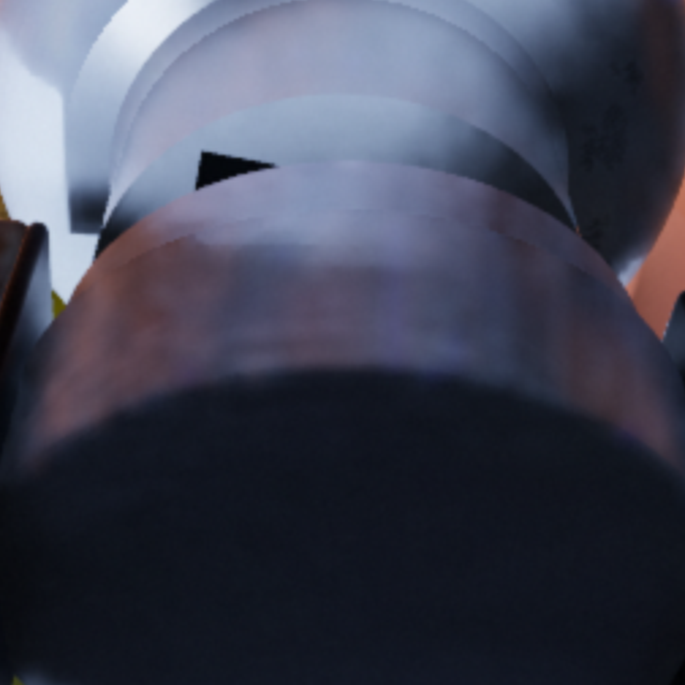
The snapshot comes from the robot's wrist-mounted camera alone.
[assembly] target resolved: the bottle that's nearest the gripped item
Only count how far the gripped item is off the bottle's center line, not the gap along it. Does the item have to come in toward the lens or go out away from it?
in
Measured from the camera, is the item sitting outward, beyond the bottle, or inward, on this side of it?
Outward
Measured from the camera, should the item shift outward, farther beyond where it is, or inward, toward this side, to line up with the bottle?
Inward
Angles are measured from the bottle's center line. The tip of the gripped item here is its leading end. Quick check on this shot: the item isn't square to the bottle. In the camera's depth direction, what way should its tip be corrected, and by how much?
Away from the camera, 7°
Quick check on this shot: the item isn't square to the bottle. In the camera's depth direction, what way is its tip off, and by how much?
Toward the camera, 7°
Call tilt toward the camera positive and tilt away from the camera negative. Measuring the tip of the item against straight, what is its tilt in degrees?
+7°
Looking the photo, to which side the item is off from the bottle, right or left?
Right
